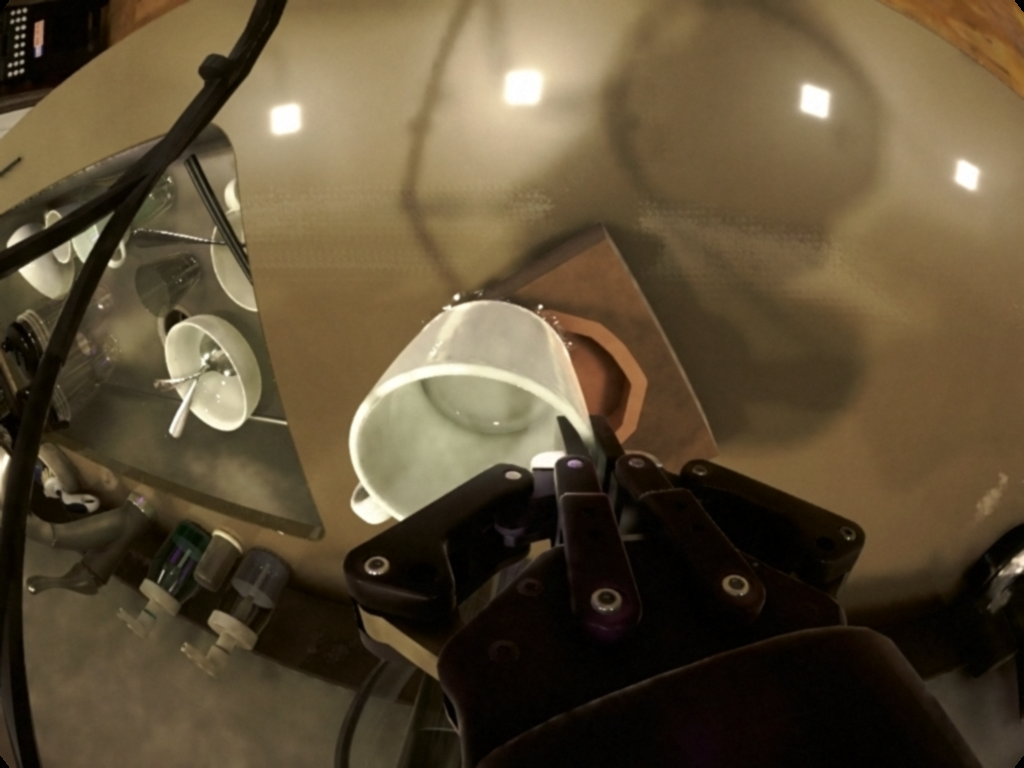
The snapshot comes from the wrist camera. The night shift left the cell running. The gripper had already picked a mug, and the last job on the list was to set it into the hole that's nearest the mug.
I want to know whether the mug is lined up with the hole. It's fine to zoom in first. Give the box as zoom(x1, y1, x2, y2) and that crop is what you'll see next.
zoom(310, 130, 810, 630)
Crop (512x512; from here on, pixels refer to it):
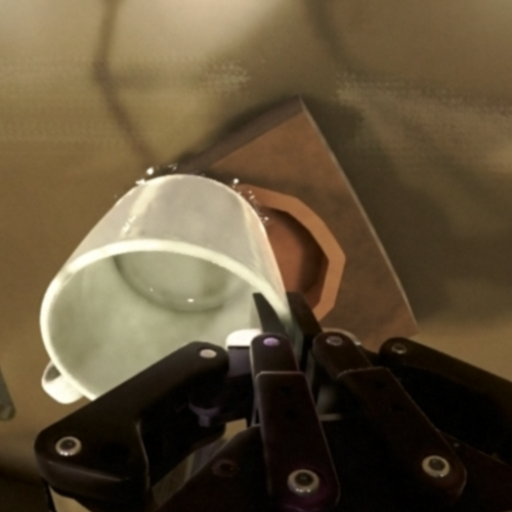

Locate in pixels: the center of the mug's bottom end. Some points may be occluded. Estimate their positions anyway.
(187, 243)

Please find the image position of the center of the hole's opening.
(245, 277)

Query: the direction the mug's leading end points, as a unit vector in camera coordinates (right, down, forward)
[0.07, -0.56, 0.83]

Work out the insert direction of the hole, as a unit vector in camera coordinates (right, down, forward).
[0.14, -0.52, 0.84]

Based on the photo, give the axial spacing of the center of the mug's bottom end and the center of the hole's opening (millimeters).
6.0

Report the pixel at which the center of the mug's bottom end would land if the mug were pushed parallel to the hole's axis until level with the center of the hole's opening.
(189, 237)

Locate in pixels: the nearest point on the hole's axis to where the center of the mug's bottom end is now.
(244, 284)

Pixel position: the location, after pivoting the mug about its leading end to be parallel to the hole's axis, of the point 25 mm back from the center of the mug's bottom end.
(176, 273)

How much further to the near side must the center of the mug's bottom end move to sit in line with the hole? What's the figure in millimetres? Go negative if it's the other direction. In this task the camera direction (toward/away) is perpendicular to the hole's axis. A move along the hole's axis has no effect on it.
-15.2

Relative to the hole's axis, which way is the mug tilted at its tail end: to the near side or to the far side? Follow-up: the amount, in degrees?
1.7° to the far side

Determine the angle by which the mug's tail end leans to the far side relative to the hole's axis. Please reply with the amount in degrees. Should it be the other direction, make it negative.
1.7

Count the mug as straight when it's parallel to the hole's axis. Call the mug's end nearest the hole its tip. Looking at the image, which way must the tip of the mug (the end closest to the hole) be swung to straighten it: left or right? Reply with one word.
right

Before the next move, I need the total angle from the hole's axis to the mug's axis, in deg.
4.5
